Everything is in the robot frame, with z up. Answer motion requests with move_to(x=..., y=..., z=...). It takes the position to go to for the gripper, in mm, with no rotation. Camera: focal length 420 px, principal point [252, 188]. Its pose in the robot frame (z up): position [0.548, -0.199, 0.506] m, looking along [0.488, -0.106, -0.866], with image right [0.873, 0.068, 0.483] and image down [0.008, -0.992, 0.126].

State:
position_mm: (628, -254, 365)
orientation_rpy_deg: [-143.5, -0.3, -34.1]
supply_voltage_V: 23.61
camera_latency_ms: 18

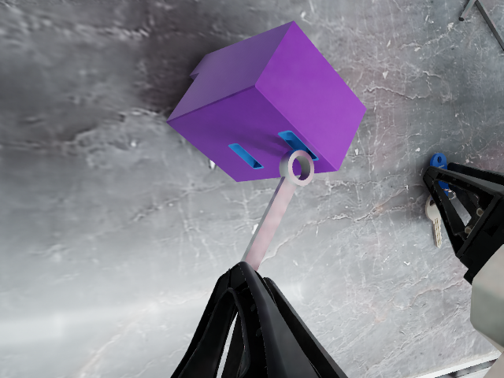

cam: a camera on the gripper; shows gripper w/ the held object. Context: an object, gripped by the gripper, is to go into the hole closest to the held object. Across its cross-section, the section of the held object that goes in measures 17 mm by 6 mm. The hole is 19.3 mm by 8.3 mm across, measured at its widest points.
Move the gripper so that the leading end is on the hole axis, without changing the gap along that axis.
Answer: move_to(x=624, y=-252, z=365)
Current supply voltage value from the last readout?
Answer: 23.61 V
